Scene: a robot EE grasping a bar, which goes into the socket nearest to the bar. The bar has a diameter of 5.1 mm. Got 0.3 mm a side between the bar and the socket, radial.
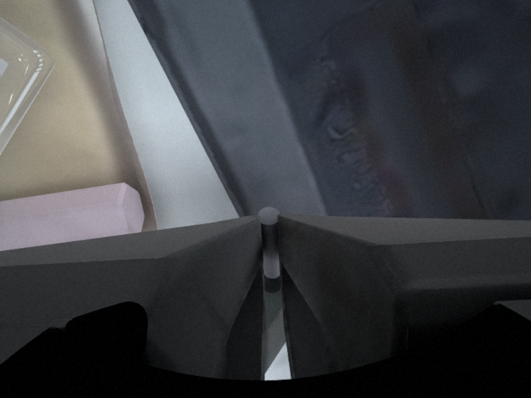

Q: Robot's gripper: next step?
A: Move the bar 1.7 mm towards the camera. Then guide it straight in.
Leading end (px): x=272, y=270
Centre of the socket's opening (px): x=272, y=283
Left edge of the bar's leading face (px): x=263, y=271
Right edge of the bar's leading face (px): x=281, y=269
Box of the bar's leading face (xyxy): [263, 262, 281, 278]
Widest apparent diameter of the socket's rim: 20 px
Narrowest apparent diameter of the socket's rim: 19 px
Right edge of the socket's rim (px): x=282, y=282
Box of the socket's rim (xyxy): [262, 274, 282, 293]
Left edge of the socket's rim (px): x=262, y=284
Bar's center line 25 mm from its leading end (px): x=268, y=219
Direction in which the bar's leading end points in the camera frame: [0.05, 0.61, 0.79]
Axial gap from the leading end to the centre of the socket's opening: 4.8 mm
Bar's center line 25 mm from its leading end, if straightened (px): x=267, y=221
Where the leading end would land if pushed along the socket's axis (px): x=273, y=277
